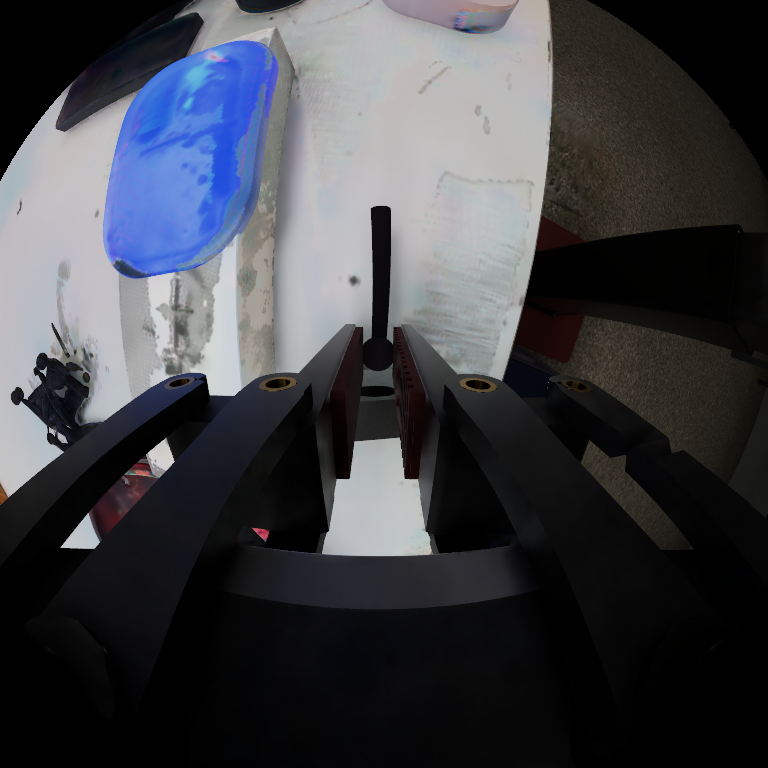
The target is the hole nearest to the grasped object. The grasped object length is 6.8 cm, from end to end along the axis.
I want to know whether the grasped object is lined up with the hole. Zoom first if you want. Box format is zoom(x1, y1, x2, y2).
zoom(260, 210, 470, 420)
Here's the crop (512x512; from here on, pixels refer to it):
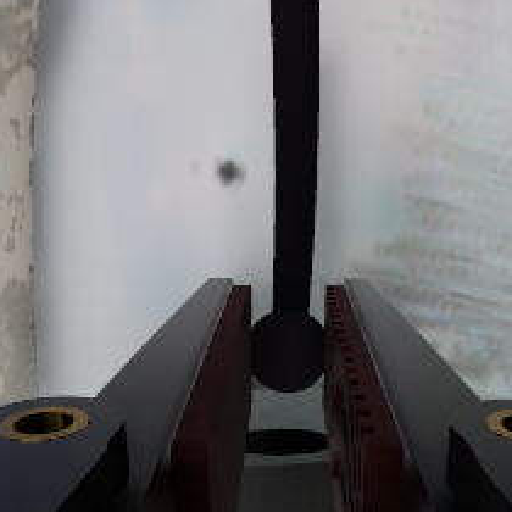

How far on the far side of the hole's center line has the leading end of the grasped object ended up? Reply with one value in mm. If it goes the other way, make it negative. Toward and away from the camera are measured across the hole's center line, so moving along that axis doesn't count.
-2.1

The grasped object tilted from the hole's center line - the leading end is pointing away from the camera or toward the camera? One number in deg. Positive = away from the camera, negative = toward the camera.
+1
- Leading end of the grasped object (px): (287,392)
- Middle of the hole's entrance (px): (280,441)
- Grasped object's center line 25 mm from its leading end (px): (288,246)
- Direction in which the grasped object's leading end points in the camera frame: [-0.01, 0.95, 0.31]
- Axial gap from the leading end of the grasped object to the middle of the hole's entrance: 9.5 mm
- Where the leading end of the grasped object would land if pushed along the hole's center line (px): (288,445)
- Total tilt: 1°
